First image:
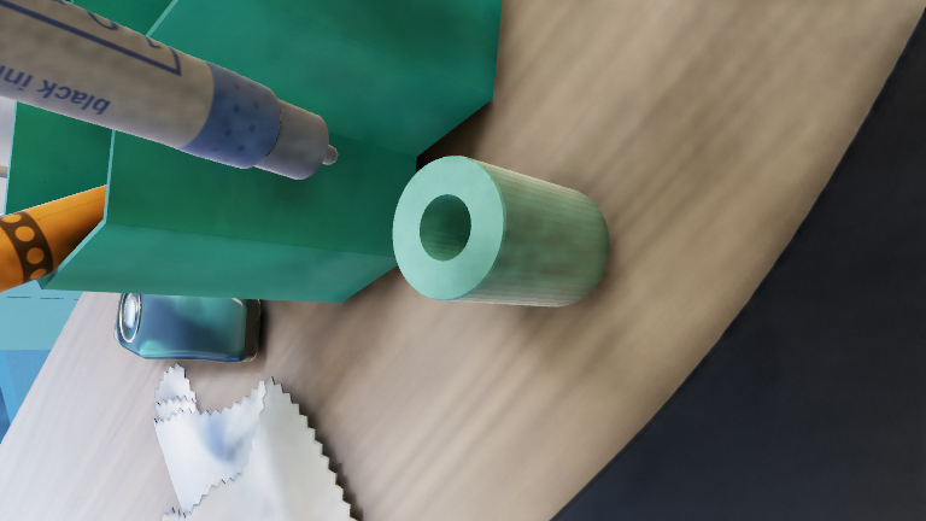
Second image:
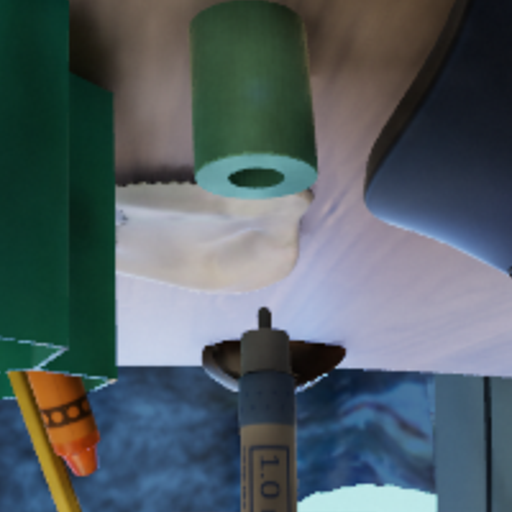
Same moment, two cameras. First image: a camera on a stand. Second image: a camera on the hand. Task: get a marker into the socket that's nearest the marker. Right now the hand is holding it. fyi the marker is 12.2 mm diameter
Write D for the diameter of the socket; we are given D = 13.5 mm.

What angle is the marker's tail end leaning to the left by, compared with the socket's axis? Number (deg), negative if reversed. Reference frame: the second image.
0

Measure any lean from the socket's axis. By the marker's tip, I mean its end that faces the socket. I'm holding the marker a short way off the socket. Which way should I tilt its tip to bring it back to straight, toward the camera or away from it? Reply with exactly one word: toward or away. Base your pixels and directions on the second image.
toward

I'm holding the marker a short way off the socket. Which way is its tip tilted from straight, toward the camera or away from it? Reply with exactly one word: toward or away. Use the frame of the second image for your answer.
away

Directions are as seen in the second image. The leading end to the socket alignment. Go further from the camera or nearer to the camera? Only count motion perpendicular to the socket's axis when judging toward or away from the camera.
further

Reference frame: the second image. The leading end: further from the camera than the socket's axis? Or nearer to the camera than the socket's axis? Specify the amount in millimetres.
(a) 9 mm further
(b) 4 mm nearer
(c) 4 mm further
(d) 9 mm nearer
d
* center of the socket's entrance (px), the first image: x=444, y=227
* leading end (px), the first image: x=334, y=157
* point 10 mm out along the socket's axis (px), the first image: x=410, y=221
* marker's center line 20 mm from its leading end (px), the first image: x=230, y=119
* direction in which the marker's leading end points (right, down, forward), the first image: [0.57, 0.15, 0.81]
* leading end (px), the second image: x=263, y=306
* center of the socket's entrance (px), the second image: x=256, y=178
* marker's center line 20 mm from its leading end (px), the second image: x=266, y=395
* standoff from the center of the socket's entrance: 34 mm
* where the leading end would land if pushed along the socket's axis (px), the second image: x=257, y=163
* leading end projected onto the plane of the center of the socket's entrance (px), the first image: x=467, y=190

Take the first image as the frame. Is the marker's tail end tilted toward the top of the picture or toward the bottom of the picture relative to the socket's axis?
up

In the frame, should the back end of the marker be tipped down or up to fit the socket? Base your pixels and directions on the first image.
down
